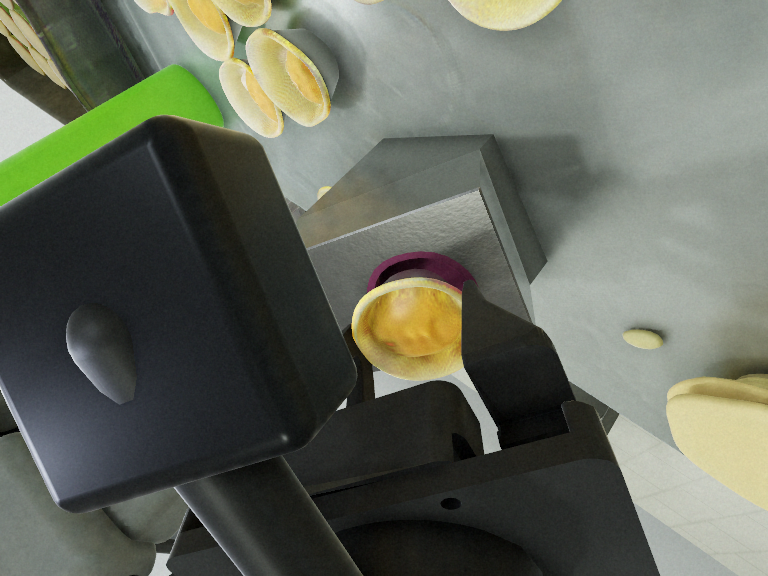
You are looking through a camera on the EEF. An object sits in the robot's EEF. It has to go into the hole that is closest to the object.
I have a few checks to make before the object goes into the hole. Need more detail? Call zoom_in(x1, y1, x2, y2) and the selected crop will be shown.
zoom_in(320, 150, 550, 380)
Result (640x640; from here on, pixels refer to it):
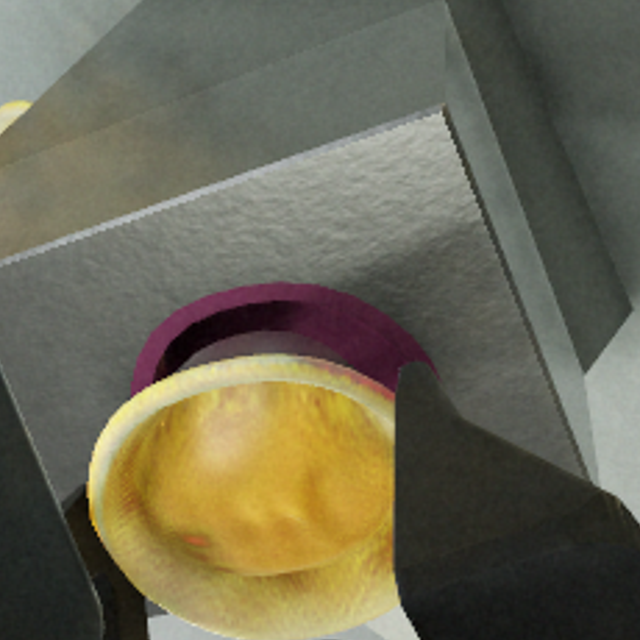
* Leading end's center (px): (266, 413)
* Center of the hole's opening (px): (285, 418)
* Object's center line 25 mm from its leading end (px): (269, 519)
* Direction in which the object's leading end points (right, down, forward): [0.04, -0.57, 0.82]
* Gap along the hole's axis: 6.8 mm
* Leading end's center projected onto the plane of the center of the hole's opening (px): (270, 386)
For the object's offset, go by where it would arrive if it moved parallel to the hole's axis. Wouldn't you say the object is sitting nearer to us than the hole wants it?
Yes
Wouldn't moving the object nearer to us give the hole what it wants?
No
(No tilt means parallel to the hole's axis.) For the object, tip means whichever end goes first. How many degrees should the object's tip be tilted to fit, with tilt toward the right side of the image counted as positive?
6.2°
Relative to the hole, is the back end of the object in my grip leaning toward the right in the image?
Yes
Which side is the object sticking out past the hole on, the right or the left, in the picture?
left
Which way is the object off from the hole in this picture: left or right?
left
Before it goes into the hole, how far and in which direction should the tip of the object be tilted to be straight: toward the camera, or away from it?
2.7° toward the camera
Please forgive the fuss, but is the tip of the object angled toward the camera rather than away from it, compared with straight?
No
